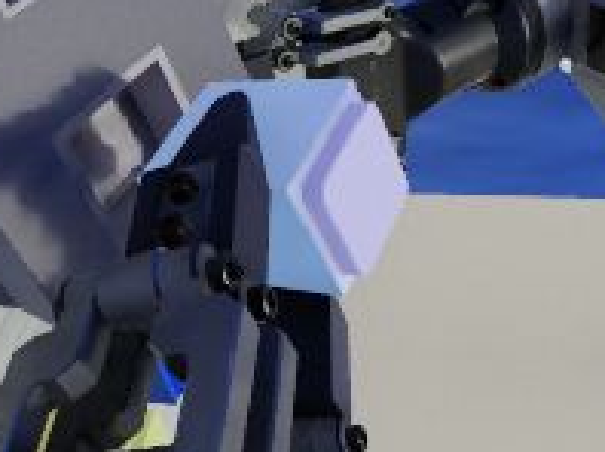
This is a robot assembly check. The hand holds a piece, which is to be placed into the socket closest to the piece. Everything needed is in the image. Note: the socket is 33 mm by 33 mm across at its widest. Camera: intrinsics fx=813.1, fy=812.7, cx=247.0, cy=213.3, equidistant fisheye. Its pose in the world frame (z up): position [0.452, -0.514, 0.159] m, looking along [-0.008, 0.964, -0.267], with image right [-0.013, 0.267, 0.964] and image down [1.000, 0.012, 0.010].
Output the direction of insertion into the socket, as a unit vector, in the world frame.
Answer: [-0.17, 0.47, -0.87]
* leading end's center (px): (205, 179)
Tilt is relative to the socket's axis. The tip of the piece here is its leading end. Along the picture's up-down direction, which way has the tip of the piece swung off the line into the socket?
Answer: Downward
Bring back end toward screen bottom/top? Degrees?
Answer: Toward screen bottom, 6°
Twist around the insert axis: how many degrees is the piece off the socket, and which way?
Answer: 5°, counterclockwise
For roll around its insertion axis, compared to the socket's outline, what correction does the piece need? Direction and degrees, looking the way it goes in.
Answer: Clockwise 5°
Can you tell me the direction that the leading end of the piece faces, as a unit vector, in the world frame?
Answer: [-0.07, 0.38, -0.92]
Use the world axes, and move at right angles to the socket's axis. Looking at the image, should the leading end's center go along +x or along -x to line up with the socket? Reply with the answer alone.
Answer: -x
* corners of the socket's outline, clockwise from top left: (62, 140), (157, 59), (208, 162), (125, 244)
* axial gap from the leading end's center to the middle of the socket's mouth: 22.6 mm
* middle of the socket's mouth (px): (141, 151)
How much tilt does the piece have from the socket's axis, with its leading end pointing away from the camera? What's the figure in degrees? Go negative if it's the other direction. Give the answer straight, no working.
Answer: -6
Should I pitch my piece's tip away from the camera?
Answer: Yes.
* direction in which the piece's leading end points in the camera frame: [-0.79, -0.07, 0.61]
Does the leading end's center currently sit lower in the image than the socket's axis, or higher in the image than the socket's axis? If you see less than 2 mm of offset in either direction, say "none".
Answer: lower
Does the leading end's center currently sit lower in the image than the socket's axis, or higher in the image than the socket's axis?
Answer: lower
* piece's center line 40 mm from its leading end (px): (356, 189)
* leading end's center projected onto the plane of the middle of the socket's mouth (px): (144, 166)
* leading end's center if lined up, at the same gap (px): (201, 163)
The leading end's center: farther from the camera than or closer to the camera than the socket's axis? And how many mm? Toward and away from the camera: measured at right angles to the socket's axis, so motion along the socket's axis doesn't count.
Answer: farther, 2.1 mm
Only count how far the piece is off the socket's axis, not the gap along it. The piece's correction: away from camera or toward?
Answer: Toward the camera.
